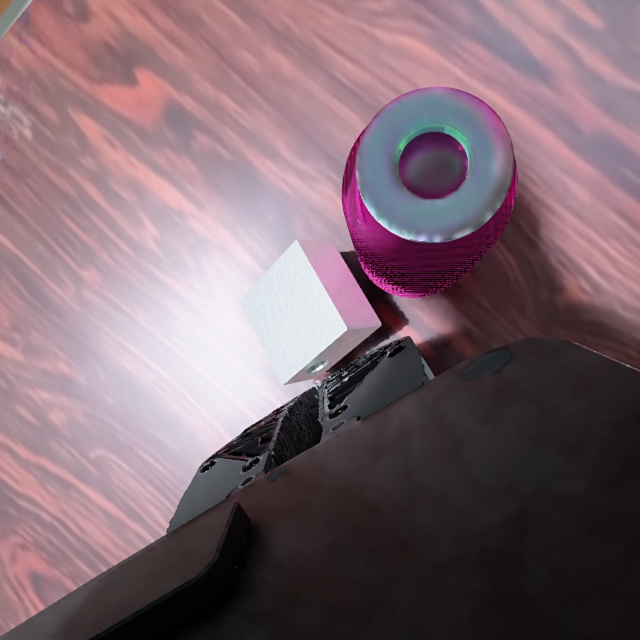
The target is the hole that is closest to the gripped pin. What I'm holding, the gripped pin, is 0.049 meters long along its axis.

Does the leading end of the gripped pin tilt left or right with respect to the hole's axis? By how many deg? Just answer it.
left, 1 degree
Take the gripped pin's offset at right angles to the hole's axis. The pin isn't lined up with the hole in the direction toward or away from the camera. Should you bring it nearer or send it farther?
Nearer
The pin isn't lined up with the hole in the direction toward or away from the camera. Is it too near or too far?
Too far
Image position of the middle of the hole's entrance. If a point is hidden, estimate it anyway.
[316, 367]
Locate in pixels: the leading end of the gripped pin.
[320, 377]
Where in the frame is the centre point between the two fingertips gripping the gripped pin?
[332, 395]
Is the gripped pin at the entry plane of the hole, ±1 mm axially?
no
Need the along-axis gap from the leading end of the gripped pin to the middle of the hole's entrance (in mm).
3 mm
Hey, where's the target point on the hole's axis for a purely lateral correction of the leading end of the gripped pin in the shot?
[320, 374]
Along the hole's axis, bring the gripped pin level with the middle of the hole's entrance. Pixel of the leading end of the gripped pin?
[317, 369]
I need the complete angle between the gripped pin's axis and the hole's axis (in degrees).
2 degrees
